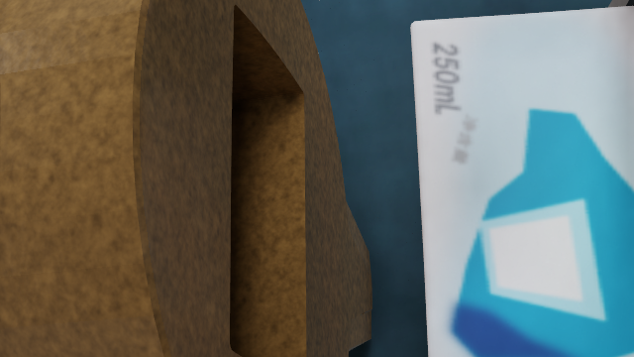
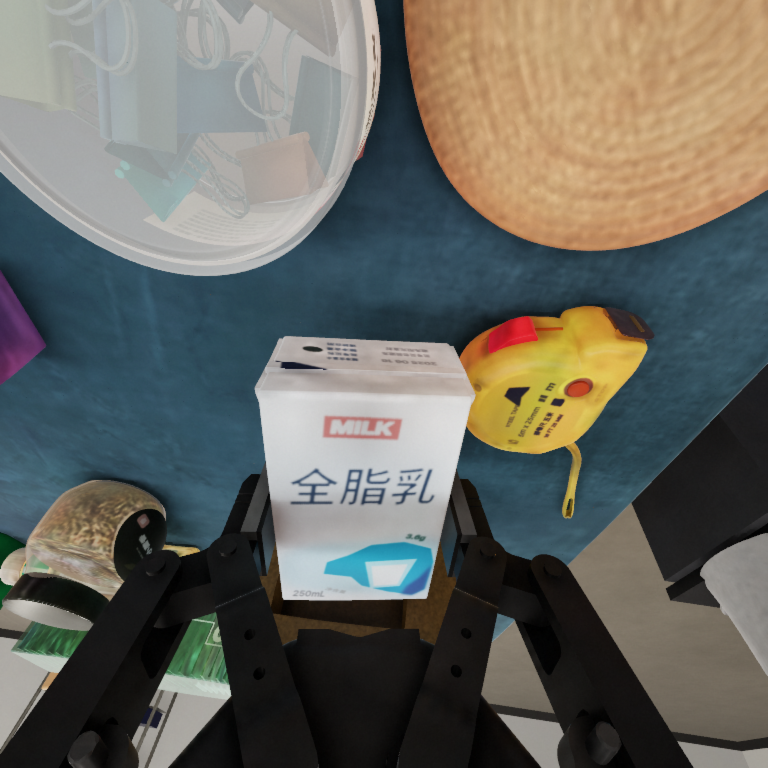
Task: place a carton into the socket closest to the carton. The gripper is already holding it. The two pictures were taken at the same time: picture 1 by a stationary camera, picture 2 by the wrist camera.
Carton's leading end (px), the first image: (420, 213)
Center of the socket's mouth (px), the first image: (271, 201)
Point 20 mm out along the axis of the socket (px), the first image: (366, 191)
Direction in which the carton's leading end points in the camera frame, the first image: [-0.99, 0.06, 0.09]
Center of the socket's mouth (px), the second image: (344, 575)
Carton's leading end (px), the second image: (356, 559)
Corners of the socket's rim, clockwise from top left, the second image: (292, 527), (410, 542), (405, 632), (267, 613)
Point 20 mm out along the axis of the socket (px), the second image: (343, 559)
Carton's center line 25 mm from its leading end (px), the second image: (358, 524)
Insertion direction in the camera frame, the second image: [-0.06, 0.74, 0.67]
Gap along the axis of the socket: 31.5 mm
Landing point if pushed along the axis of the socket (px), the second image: (356, 584)
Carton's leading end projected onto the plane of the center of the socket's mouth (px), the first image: (264, 229)
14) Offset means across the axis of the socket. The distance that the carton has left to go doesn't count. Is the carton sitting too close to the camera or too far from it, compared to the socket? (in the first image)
Too close
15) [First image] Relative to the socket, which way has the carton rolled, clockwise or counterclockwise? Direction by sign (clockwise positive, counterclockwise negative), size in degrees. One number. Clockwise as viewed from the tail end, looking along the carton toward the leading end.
-7
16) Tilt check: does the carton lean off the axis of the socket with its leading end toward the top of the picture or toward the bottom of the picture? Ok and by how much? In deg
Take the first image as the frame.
3 degrees up
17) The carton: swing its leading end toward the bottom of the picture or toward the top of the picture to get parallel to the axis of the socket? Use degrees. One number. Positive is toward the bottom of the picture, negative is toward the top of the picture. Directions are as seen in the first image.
+3
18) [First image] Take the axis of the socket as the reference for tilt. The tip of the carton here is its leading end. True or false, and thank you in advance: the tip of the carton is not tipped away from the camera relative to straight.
True
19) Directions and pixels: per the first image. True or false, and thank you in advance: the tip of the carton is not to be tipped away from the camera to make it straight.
False
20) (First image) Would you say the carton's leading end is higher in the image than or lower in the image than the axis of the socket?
Lower
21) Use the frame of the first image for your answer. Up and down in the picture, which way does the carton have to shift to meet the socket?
Up
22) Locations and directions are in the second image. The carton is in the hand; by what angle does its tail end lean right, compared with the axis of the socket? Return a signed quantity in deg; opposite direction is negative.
+1
